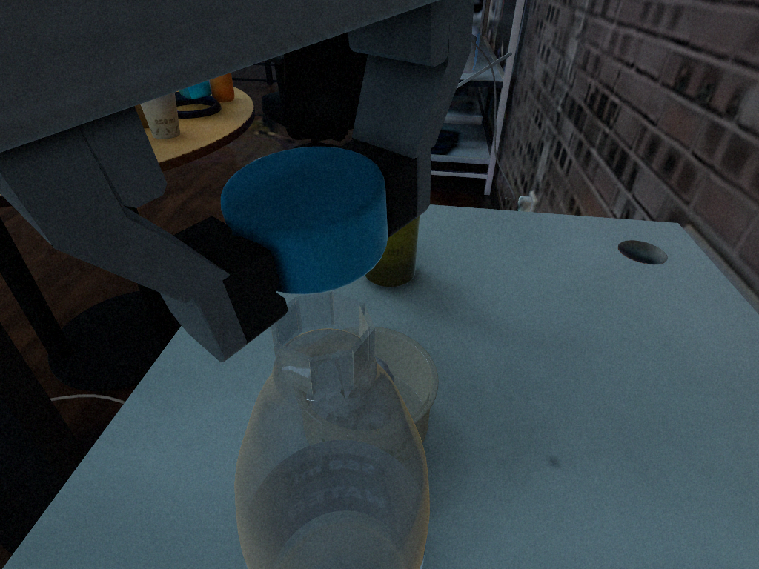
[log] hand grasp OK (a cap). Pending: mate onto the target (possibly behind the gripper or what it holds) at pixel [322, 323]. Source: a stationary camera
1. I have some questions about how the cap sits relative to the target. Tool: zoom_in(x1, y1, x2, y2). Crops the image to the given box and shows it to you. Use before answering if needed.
zoom_in(160, 140, 470, 450)
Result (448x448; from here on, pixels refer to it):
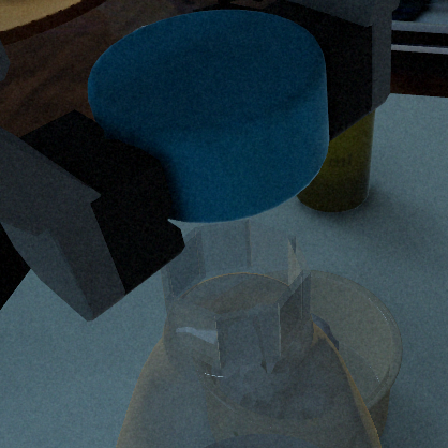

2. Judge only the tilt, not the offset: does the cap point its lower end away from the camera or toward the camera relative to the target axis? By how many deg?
7° away

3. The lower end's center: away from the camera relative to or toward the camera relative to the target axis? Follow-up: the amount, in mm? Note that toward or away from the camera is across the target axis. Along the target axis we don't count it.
0.3 mm toward

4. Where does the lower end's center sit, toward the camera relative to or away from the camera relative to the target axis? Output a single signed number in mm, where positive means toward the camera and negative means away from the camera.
0.3

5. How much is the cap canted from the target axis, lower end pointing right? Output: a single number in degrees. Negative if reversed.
5

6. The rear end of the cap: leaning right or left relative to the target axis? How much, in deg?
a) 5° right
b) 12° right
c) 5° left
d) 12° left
c

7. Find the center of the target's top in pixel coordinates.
(234, 265)

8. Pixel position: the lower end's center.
(223, 151)

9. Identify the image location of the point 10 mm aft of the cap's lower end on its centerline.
(212, 93)

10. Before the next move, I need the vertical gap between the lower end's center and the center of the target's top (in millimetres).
22.2

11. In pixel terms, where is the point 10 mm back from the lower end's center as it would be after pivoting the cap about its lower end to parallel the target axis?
(218, 88)

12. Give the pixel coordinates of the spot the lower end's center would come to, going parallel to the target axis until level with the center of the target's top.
(232, 266)
